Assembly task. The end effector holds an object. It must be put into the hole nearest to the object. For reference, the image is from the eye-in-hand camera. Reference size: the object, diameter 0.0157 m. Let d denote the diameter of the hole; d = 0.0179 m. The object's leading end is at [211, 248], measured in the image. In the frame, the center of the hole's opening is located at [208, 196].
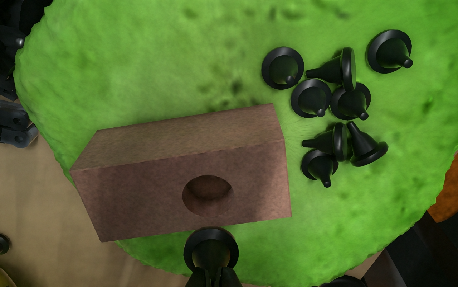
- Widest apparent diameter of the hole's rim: 52 px
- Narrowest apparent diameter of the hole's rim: 42 px
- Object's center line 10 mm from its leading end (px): [210, 269]
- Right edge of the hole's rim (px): [234, 197]
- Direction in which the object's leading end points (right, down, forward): [-0.03, -0.27, 0.96]
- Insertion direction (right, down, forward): [-0.02, -0.48, 0.88]
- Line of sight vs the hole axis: 37°
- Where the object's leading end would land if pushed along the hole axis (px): [213, 200]
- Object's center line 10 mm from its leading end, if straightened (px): [210, 276]
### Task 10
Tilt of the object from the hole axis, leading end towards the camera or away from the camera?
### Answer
Away
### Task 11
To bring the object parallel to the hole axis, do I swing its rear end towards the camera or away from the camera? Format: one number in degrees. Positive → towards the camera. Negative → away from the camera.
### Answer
-13
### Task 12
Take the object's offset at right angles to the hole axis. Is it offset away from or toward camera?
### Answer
Away
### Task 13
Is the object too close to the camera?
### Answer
No.
